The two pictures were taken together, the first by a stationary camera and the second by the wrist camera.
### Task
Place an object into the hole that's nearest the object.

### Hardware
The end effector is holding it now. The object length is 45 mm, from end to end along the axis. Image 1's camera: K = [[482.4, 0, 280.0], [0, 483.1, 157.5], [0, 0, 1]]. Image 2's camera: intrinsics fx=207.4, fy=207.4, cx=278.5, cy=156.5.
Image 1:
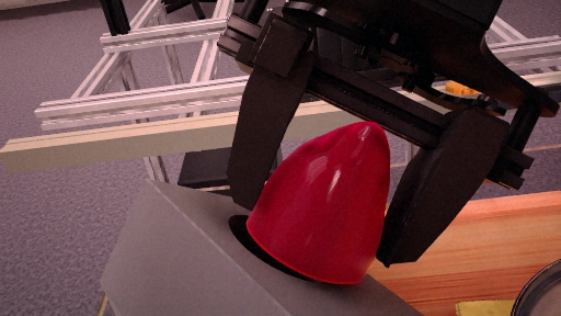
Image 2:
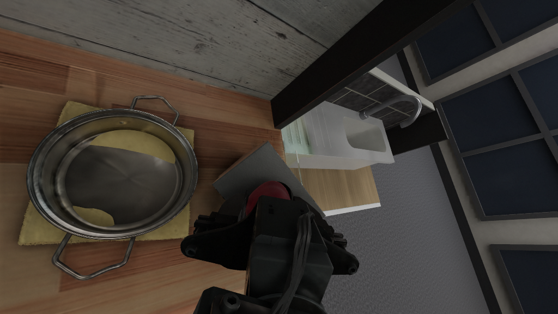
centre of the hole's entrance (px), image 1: (288, 248)
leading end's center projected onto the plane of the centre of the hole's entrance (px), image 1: (299, 256)
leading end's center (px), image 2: (269, 203)

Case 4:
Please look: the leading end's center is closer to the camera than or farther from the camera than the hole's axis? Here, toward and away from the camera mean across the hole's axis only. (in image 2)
closer
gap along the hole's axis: 2.2 mm
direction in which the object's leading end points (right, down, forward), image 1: [-0.43, 0.89, 0.13]
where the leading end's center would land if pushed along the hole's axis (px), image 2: (269, 202)
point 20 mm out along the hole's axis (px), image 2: (274, 213)
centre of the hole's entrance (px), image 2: (273, 205)
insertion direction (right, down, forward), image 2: [-0.09, -0.11, 0.99]
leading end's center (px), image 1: (302, 250)
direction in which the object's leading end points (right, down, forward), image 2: [-0.08, -0.09, 0.99]

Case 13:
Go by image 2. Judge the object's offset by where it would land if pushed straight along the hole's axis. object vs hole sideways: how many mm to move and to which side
3.4 mm, right
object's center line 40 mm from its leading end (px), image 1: (360, 135)
